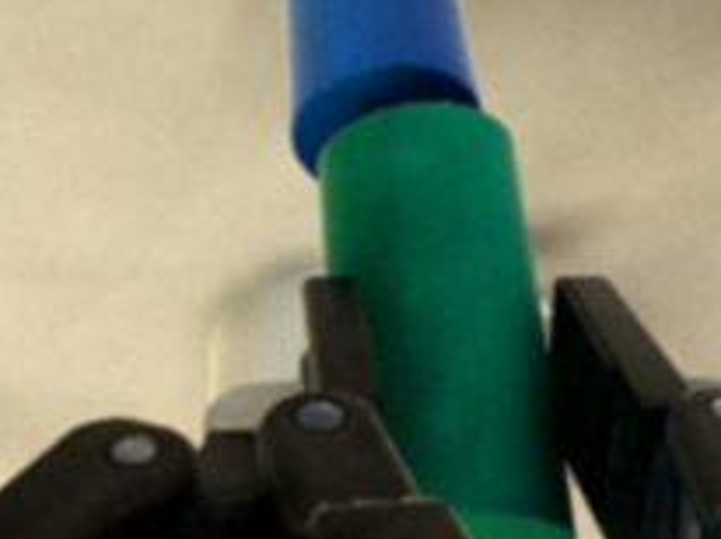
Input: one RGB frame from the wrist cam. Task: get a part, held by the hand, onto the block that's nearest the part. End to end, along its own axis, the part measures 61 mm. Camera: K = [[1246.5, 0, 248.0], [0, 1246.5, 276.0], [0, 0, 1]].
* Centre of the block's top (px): (387, 136)
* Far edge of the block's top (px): (396, 199)
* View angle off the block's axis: 46°
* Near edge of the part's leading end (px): (408, 101)
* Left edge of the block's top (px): (291, 149)
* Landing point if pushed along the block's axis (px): (411, 133)
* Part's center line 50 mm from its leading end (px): (450, 473)

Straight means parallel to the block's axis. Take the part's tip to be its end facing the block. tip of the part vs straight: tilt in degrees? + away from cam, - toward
-10°

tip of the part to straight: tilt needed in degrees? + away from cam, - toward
+10°
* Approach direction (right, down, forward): [-0.02, -0.79, 0.62]
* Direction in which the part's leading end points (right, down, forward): [-0.03, -0.88, 0.48]
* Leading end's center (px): (415, 158)
